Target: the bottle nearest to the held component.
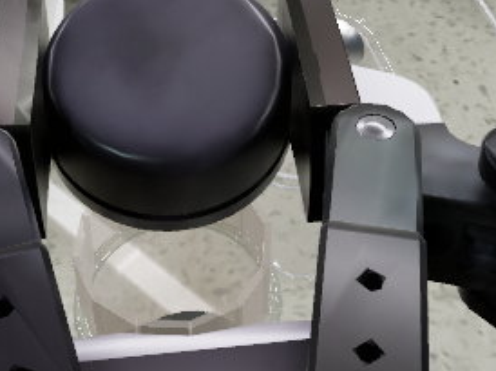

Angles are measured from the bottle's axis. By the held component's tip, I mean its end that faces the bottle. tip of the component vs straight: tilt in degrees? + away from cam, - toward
+11°
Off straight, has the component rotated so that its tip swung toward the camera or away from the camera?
Away from the camera
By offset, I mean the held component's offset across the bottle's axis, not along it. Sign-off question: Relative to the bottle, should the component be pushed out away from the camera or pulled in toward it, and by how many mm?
In toward the camera, 6.2 mm
